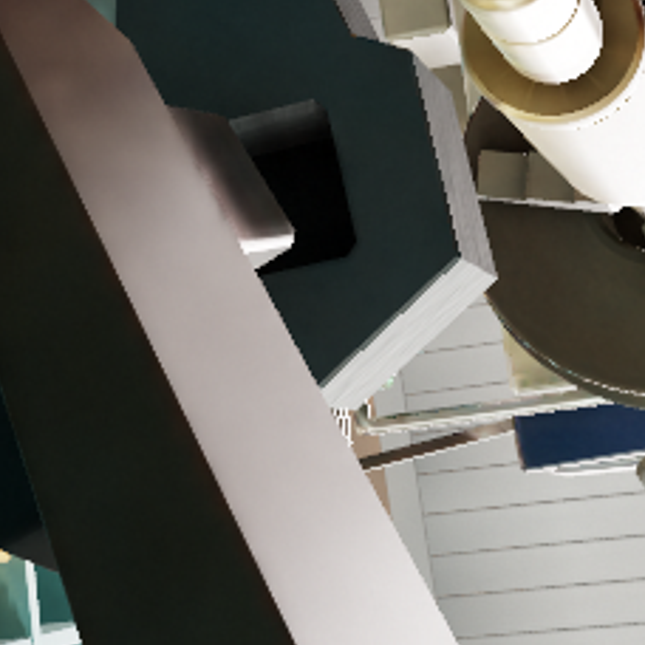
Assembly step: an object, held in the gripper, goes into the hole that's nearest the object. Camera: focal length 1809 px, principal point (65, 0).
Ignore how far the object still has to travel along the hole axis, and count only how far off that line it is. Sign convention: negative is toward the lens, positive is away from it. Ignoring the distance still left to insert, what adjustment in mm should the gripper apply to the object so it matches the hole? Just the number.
-2.9
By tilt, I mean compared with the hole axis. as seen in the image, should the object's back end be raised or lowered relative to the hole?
it should be raised.
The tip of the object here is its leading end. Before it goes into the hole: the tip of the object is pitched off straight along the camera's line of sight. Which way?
Away from the lens
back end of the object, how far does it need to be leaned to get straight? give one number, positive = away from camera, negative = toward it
+5°
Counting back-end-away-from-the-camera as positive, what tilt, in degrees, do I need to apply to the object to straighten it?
5 degrees
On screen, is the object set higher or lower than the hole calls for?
lower
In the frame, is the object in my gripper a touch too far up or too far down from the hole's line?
down
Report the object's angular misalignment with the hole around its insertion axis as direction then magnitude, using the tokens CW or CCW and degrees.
CCW 18
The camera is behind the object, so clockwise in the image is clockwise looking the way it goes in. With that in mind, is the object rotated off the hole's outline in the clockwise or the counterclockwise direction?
It's rotated off in the counterclockwise direction.
